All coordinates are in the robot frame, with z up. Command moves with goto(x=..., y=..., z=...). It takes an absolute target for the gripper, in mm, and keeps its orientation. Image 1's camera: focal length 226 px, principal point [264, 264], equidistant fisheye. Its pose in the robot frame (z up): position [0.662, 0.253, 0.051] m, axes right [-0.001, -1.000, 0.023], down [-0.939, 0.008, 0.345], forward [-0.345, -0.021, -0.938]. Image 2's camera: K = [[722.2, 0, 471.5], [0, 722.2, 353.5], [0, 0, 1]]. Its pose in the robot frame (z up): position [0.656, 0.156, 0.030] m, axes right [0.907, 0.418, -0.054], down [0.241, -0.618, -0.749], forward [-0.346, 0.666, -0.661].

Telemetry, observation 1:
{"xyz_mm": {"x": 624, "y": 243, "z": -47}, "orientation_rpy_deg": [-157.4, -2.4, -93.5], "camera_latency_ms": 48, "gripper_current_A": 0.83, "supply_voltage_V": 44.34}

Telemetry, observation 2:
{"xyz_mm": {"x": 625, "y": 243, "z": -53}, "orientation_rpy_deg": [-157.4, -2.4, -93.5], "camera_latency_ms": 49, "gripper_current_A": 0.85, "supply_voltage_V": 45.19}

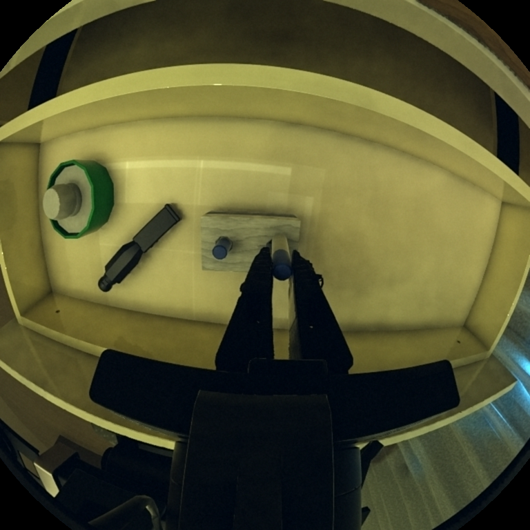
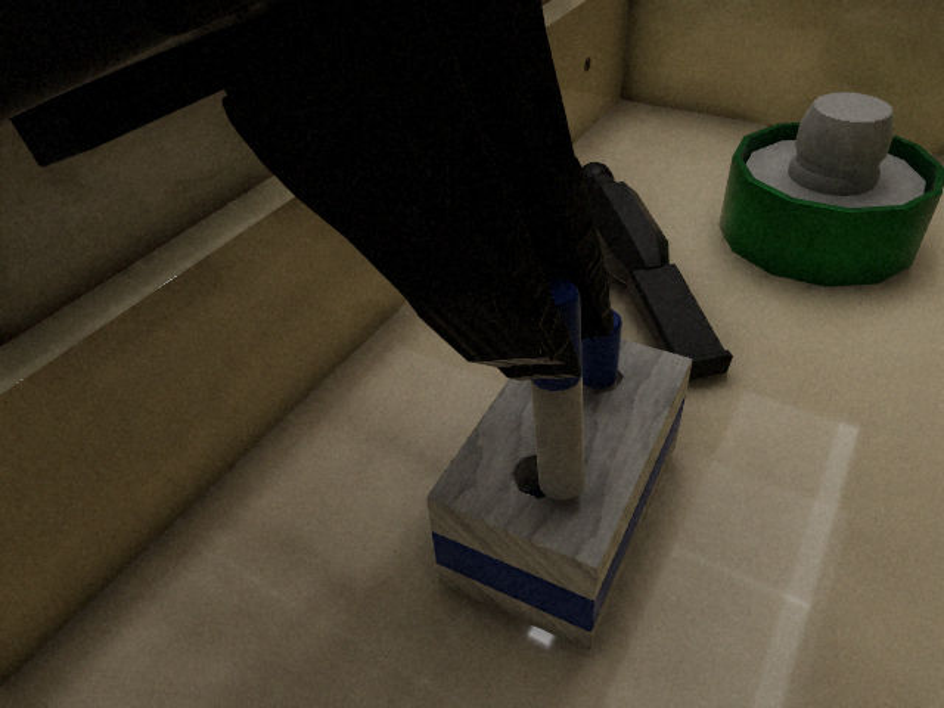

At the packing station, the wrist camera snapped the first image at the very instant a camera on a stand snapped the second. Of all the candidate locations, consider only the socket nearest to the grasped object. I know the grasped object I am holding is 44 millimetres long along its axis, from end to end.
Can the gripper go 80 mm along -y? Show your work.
Now at {"x": 625, "y": 243, "z": -53}
Move by {"x": 0, "y": -80, "z": 0}
x: 625 + 0 = 625
y: 243 - 80 = 163
z: -53 + 0 = -53
So: goto(x=625, y=163, z=-53)
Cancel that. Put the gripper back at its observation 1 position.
goto(x=624, y=243, z=-47)
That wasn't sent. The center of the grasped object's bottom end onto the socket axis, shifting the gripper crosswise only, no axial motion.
goto(x=620, y=246, z=-53)
